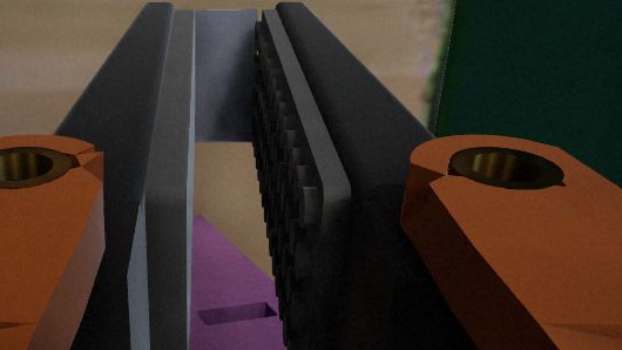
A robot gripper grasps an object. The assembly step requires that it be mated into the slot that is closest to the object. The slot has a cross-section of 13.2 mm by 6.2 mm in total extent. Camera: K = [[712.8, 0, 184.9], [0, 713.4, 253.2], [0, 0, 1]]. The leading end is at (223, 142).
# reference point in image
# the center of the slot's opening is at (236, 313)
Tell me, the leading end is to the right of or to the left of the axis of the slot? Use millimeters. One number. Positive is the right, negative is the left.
-2
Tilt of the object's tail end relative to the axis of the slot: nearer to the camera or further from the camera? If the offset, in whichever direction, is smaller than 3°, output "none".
further
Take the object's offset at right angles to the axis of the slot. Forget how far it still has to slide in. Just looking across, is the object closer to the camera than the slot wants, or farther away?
closer
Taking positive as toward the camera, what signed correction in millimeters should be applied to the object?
-2 mm
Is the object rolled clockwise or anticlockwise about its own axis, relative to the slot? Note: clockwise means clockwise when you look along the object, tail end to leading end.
clockwise
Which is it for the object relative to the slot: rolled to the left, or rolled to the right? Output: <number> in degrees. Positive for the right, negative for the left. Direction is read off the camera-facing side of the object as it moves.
-26
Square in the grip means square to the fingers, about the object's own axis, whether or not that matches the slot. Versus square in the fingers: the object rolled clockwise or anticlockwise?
clockwise
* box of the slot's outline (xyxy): [195, 301, 278, 325]
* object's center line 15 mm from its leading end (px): (224, 44)
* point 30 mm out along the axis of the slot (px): (237, 142)
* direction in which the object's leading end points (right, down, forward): [0.00, 0.99, 0.16]
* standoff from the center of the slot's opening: 30 mm
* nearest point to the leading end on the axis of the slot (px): (237, 140)
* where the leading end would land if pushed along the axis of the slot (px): (223, 316)
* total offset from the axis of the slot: 3 mm
